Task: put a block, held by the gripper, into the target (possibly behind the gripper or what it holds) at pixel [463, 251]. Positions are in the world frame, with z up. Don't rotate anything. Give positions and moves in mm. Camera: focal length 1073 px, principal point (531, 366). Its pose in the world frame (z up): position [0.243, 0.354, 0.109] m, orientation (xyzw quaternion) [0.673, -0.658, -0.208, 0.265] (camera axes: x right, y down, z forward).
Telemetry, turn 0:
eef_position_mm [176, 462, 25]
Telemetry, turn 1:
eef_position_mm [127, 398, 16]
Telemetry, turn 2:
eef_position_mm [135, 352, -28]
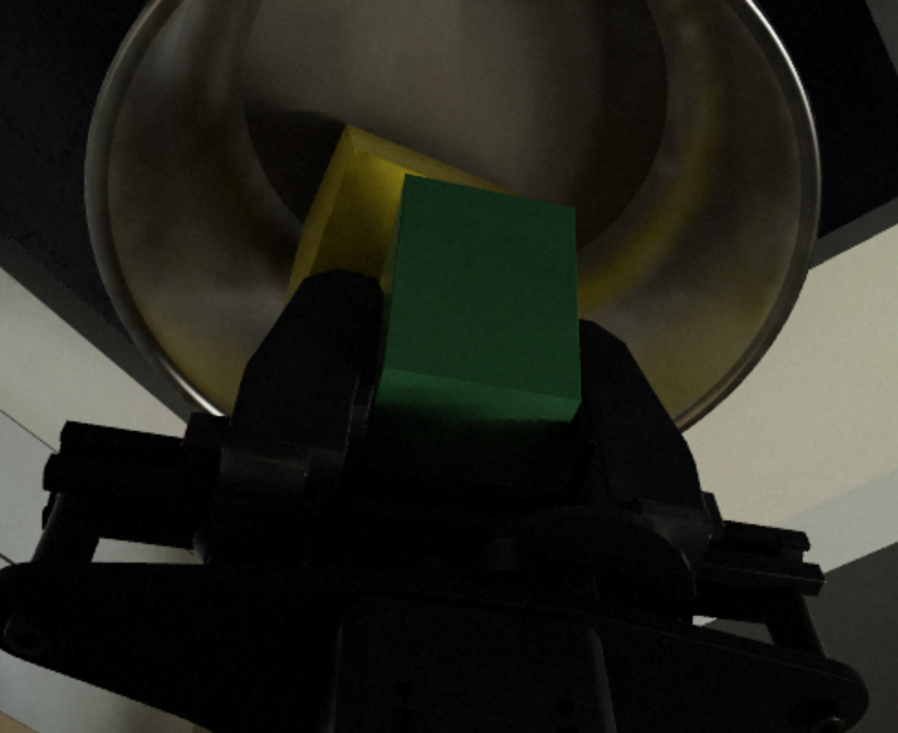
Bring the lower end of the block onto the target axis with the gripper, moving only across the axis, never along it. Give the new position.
[135, 352, -28]
